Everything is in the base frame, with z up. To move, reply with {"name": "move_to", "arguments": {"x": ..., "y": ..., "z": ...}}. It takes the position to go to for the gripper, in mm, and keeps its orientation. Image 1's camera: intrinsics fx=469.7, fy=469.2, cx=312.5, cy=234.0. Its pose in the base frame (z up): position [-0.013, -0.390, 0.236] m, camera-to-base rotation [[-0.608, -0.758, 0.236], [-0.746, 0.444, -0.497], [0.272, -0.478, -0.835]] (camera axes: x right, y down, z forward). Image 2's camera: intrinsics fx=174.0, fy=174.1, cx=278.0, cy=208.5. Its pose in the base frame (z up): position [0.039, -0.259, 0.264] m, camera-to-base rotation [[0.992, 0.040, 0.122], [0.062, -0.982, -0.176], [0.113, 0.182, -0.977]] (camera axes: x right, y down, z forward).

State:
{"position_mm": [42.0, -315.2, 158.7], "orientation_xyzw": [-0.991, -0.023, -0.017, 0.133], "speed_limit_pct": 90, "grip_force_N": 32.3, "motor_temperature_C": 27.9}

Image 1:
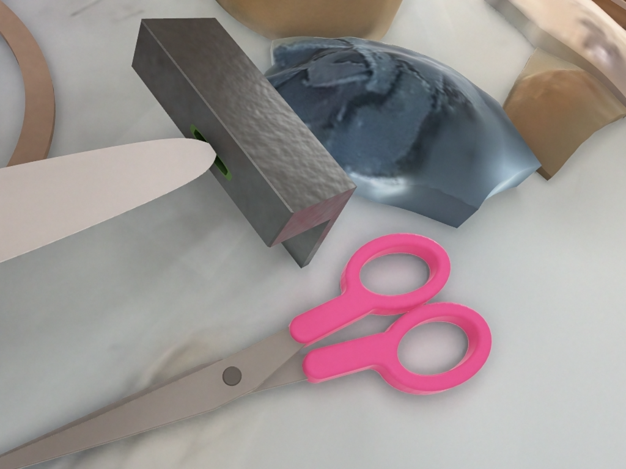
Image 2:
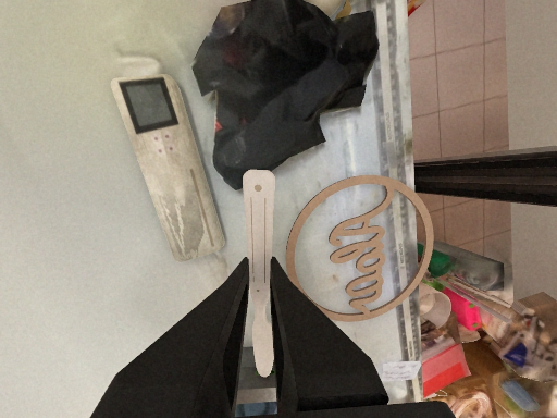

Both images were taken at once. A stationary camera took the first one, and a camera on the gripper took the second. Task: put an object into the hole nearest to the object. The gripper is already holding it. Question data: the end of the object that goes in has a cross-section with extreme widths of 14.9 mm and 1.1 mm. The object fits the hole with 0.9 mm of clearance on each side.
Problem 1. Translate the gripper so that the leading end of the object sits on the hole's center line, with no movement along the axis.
{"name": "move_to", "arguments": {"x": 43.8, "y": -314.4, "z": 155.4}}
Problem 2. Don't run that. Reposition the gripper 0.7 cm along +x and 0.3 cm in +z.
{"name": "move_to", "arguments": {"x": 49.0, "y": -315.2, "z": 161.7}}
